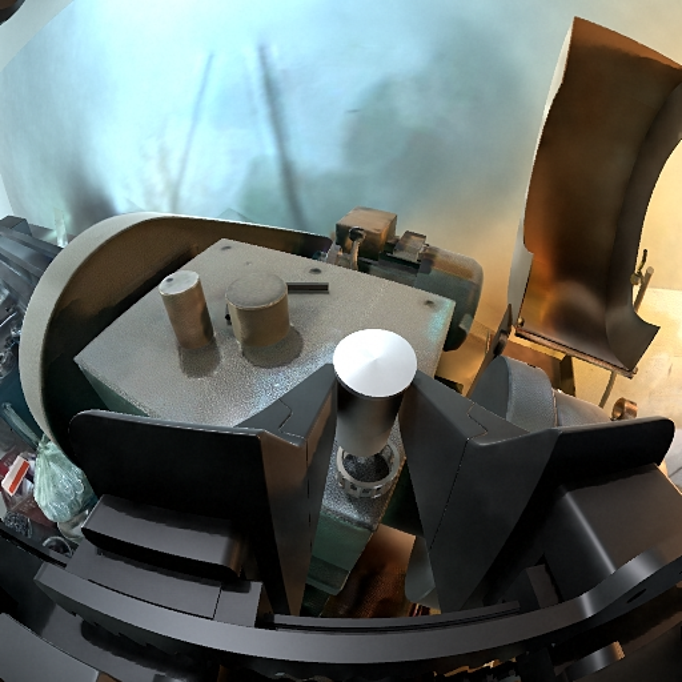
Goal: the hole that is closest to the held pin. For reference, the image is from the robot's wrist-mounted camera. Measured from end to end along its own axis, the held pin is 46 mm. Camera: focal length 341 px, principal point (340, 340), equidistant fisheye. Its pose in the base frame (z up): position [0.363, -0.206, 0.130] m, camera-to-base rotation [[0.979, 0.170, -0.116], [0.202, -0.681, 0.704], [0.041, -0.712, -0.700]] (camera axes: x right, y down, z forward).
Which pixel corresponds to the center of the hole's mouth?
(368, 458)
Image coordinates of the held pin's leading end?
(361, 432)
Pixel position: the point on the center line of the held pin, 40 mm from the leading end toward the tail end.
(373, 371)
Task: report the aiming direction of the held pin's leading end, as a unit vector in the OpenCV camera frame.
[-0.03, 0.64, 0.77]
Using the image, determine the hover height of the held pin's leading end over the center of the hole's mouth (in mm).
8.7 mm
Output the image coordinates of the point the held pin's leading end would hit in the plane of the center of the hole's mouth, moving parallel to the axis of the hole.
(359, 443)
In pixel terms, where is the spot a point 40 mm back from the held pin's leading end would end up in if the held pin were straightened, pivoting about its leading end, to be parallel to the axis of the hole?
(374, 359)
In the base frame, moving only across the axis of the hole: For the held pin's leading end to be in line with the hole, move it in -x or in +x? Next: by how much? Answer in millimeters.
+x, 4.3 mm
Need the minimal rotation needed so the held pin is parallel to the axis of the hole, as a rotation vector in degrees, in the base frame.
[-6, 0, 0]
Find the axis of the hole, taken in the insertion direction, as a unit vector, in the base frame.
[0.00, 0.00, -1.00]
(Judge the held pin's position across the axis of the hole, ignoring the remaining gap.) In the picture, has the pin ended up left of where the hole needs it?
Yes
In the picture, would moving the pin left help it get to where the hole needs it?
No
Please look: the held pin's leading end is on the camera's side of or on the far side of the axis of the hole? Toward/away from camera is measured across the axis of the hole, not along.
Far side
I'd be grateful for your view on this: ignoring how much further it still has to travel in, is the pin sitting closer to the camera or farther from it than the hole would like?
farther
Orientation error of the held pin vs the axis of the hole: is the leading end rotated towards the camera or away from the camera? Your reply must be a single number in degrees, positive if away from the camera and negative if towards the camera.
6
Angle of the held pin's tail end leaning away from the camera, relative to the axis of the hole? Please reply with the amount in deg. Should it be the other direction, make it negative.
-6
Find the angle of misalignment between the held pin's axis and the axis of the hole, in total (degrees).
6 deg
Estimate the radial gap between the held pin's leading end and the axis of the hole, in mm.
7.0 mm
